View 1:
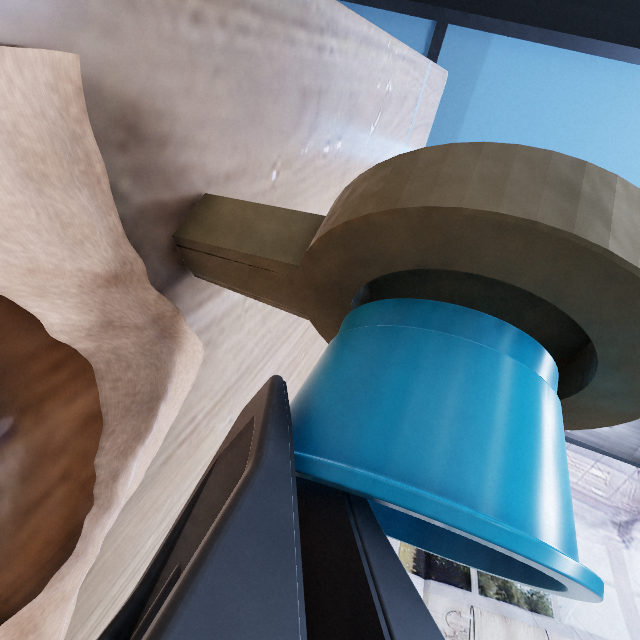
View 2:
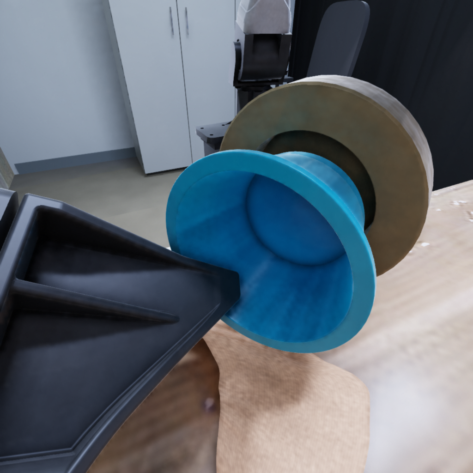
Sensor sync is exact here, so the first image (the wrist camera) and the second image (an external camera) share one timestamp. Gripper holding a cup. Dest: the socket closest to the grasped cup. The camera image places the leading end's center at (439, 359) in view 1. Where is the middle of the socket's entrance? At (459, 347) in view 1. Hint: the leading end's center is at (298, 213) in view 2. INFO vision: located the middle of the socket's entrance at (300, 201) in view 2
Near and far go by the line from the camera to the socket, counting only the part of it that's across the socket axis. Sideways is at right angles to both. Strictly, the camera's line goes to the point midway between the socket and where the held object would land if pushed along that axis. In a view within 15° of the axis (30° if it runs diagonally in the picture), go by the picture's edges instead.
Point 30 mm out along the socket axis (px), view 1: (426, 455)
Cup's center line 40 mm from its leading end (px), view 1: (398, 516)
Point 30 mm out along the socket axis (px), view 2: (268, 235)
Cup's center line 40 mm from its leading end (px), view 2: (253, 262)
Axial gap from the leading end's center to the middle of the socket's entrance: 4.5 mm
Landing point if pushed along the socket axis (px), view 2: (302, 209)
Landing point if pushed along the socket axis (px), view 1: (444, 344)
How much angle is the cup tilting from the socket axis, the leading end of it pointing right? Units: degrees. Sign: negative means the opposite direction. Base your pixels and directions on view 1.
-3
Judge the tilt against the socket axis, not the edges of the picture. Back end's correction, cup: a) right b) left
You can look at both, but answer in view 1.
b
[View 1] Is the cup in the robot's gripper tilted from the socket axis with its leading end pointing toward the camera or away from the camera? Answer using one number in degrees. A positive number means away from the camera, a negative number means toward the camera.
-2
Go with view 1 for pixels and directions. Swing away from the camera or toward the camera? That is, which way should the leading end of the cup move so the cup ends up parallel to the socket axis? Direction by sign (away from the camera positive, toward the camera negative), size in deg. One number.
2
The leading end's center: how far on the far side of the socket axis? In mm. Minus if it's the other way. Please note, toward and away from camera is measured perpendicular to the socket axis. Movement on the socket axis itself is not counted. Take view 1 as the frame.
0.9
